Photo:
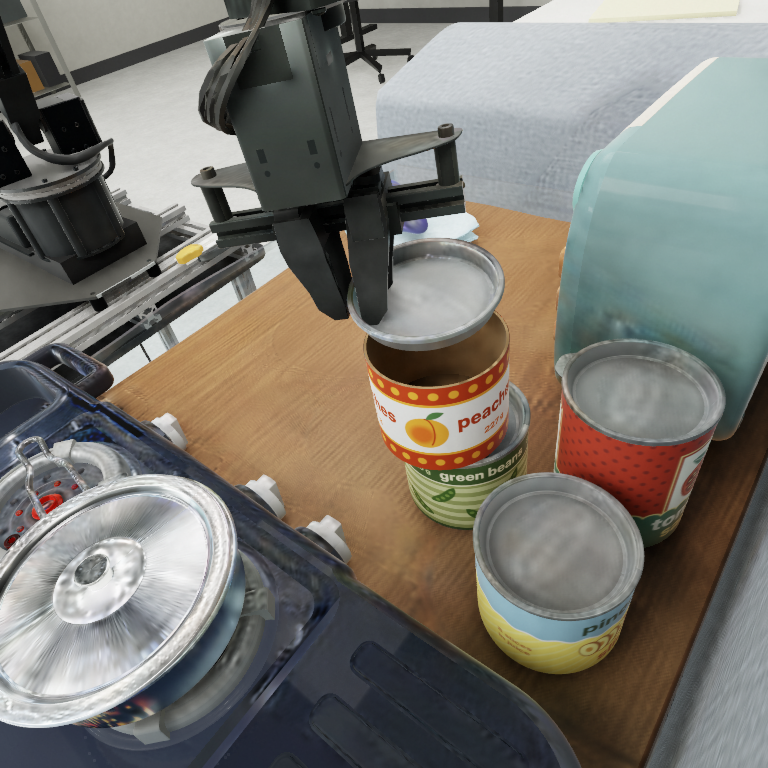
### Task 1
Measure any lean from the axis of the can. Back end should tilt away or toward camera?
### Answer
away

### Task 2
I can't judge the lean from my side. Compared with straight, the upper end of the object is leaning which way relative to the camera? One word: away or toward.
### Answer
toward

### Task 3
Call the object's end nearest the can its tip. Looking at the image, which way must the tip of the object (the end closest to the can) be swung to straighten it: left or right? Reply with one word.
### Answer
left

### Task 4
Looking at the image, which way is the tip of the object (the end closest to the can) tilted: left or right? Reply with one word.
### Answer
right

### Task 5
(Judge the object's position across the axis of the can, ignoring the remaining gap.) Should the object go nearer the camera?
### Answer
Yes

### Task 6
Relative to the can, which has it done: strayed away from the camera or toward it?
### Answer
away

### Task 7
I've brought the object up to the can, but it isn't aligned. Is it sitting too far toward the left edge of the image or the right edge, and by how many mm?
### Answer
The left edge, 2.0 mm

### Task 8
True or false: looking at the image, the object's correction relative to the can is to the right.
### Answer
True
